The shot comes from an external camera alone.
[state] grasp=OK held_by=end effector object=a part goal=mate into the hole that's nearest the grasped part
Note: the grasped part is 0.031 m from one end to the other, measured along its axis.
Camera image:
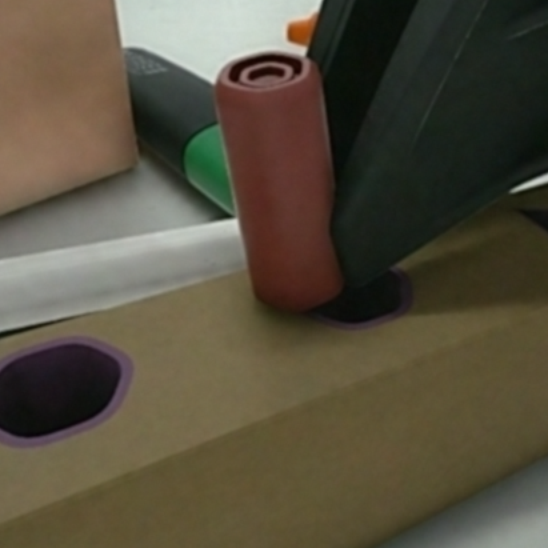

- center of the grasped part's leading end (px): (299, 280)
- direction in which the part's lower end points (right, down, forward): [0.04, 0.80, 0.61]
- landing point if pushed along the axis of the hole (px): (299, 287)
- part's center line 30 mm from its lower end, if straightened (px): (295, 64)
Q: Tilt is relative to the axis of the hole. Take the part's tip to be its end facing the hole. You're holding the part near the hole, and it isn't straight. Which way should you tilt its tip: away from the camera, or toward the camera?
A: toward
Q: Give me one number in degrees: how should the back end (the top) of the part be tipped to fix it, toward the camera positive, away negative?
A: -5°
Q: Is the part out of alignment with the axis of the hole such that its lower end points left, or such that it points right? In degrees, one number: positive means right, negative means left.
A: 6
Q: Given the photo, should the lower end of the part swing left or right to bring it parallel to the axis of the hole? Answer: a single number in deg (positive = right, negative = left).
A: -6
